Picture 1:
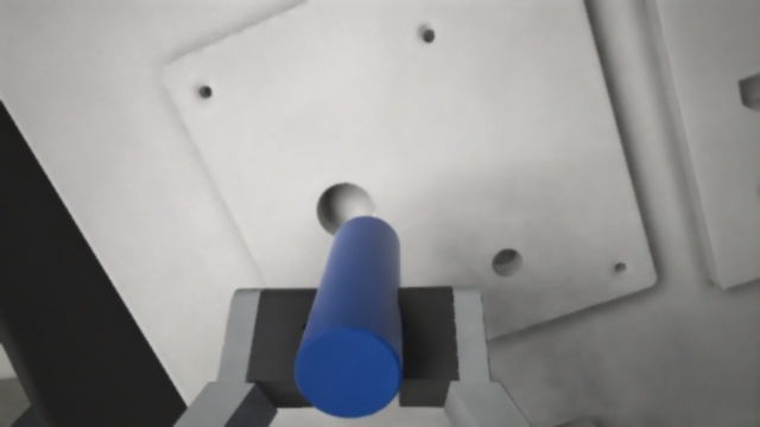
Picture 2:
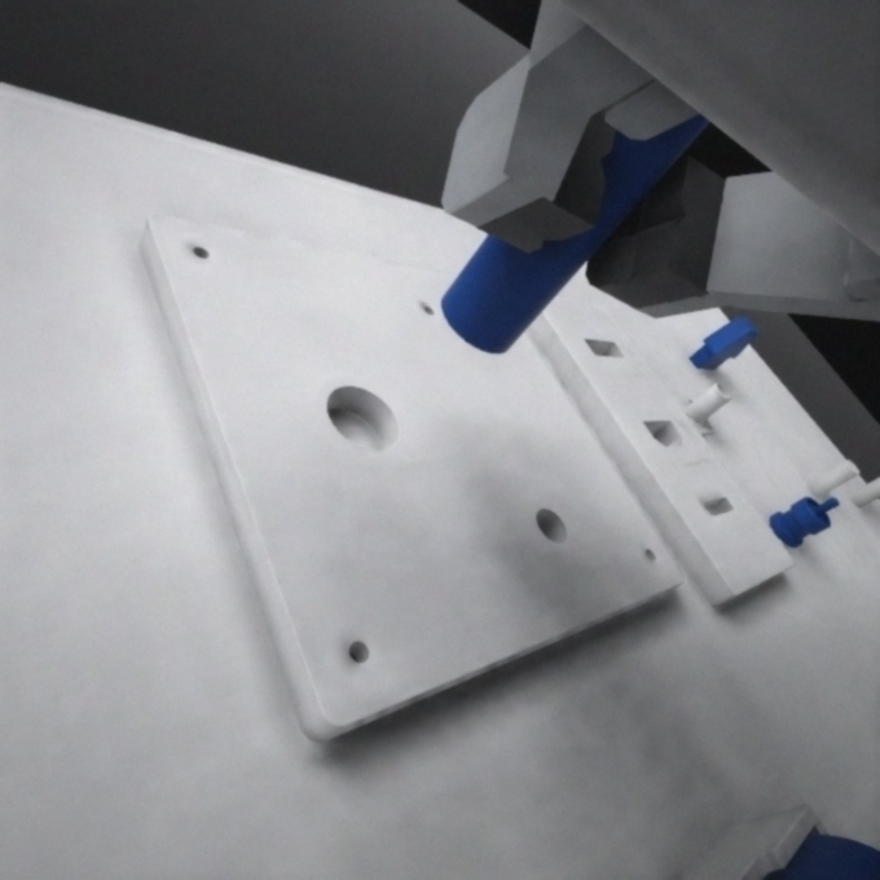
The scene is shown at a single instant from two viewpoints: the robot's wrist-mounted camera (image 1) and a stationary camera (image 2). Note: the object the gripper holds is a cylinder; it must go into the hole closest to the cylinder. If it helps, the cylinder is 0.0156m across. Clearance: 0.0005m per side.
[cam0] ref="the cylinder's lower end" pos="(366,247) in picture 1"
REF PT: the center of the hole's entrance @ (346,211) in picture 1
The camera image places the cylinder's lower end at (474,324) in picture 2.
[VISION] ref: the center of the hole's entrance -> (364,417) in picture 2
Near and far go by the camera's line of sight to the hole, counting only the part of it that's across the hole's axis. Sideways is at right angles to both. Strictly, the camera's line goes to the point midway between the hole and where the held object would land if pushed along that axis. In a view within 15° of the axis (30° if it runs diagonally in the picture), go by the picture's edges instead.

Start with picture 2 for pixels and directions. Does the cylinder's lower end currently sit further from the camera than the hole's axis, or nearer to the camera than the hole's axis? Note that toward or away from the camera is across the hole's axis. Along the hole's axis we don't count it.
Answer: further

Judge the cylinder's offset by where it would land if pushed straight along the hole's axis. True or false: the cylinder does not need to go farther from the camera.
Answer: True

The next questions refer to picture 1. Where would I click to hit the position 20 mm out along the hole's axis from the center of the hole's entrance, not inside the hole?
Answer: (339,236)

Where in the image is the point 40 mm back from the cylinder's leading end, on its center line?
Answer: (352,341)

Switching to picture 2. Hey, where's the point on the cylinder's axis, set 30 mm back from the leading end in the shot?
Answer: (583,189)

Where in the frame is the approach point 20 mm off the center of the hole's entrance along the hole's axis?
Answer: (413,352)

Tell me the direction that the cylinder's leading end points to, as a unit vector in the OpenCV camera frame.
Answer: [-0.53, 0.59, 0.61]

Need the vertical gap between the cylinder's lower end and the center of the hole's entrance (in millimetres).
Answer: 30.2 mm

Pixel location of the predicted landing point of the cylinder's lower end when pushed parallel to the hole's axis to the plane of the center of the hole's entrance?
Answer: (395,422)

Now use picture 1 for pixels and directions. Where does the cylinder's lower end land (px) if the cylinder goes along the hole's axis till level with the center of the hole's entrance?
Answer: (371,207)

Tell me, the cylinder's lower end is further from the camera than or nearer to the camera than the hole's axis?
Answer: nearer

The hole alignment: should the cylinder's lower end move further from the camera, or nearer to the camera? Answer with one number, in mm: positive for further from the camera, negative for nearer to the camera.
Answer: 2.7
